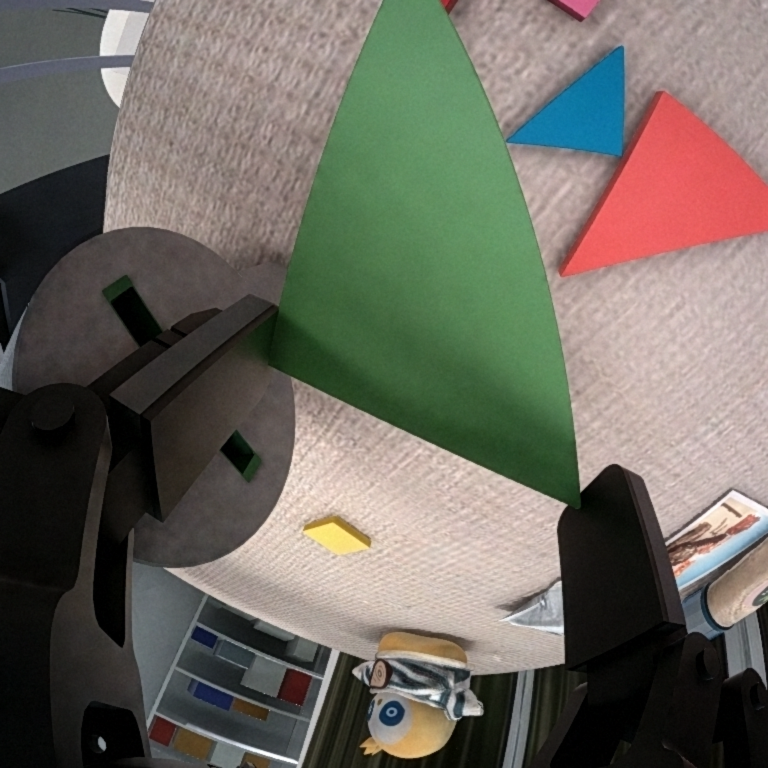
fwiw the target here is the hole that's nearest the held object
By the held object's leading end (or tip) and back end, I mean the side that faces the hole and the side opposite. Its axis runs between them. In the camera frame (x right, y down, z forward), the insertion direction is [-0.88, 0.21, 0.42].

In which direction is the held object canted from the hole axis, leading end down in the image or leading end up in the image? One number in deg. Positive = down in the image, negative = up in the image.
-1.3

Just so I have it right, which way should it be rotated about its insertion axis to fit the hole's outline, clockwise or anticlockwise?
Anticlockwise

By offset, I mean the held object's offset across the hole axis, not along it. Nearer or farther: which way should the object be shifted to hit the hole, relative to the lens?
Farther

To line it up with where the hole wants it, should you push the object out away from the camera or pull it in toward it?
Push out

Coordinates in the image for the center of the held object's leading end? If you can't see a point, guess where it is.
[273, 355]

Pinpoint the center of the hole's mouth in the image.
[185, 386]

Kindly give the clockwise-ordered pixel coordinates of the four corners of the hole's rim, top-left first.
[109, 301], [132, 285], [254, 453], [242, 474]

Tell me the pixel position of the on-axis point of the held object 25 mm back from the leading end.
[387, 322]

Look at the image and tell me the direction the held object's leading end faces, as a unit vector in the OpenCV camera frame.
[-0.89, 0.18, 0.42]

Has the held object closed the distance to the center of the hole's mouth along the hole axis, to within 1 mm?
No

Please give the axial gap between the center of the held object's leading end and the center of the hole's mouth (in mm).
34.3

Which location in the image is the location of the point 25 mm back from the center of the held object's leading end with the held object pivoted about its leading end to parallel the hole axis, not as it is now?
[386, 318]

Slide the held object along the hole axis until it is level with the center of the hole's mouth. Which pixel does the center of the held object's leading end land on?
[177, 390]

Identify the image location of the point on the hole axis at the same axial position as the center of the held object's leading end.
[281, 351]

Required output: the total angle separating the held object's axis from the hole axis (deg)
1.3
